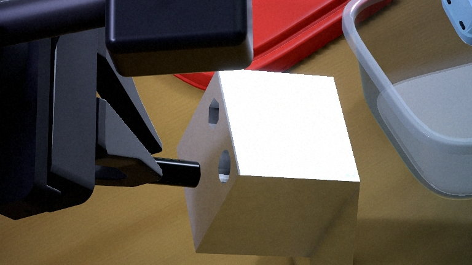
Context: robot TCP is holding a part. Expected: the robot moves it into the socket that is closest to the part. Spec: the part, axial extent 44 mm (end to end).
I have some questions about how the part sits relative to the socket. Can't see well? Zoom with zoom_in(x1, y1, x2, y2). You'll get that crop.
zoom_in(130, 110, 250, 230)
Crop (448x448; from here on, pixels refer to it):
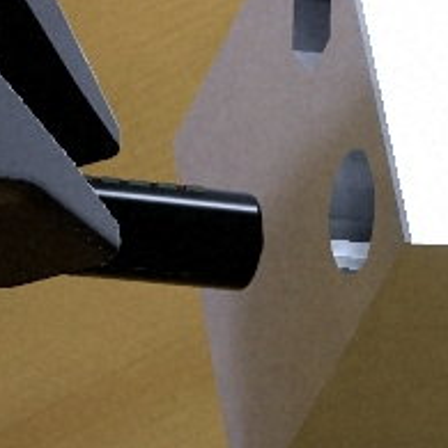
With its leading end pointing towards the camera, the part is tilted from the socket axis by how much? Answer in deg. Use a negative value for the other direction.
0
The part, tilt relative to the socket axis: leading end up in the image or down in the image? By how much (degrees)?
2° down
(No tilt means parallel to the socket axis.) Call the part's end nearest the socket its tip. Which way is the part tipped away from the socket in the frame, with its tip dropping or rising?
dropping
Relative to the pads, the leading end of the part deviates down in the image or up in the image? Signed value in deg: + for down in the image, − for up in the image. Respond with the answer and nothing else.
-2
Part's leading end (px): [259, 243]
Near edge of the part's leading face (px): [275, 244]
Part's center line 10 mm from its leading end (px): [166, 234]
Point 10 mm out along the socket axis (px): [260, 205]
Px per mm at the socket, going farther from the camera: 3.5
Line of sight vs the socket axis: 69°
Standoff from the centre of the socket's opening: 9.9 mm
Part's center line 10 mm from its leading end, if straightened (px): [166, 238]
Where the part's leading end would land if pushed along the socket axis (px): [350, 248]
